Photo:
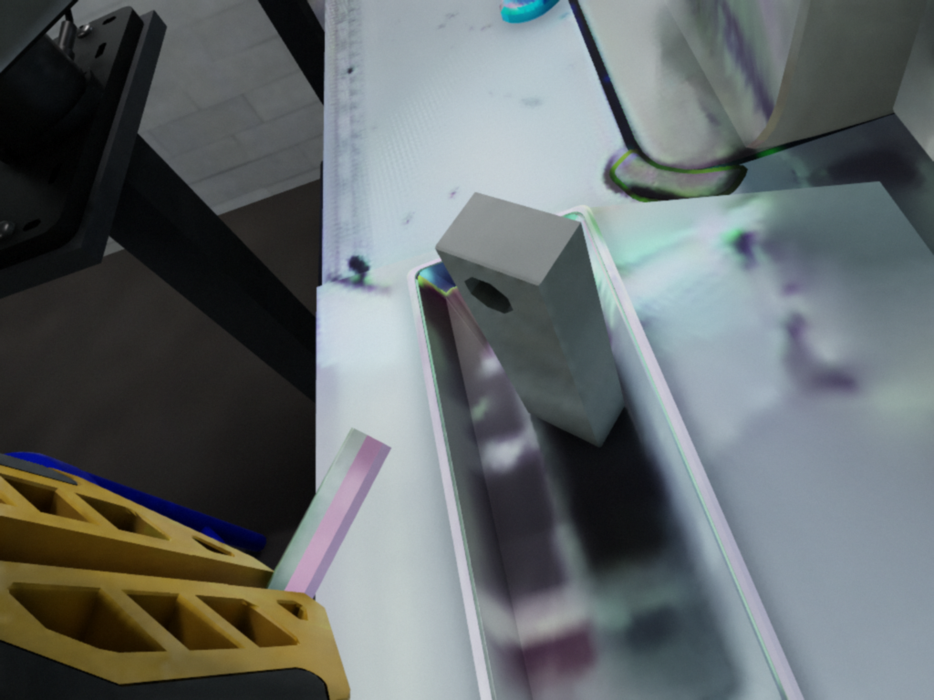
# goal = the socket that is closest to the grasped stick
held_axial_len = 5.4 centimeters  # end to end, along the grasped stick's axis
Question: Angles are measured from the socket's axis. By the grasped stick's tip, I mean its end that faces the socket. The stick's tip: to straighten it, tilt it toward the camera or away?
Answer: Away, by 3°.
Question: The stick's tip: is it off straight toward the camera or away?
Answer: Toward, by 3°.
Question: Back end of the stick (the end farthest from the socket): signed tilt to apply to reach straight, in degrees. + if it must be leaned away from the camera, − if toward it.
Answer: -3°
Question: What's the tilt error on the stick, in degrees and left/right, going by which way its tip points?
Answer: 7° left
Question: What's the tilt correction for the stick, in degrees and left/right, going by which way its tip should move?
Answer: 7° right
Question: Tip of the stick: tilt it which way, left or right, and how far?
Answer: 7° to the right
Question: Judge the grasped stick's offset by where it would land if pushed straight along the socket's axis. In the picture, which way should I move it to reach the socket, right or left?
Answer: right
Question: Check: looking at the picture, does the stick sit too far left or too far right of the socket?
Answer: Too far left
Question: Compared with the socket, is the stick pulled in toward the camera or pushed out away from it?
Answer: Pulled in
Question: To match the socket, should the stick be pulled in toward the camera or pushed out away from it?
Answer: Pushed out
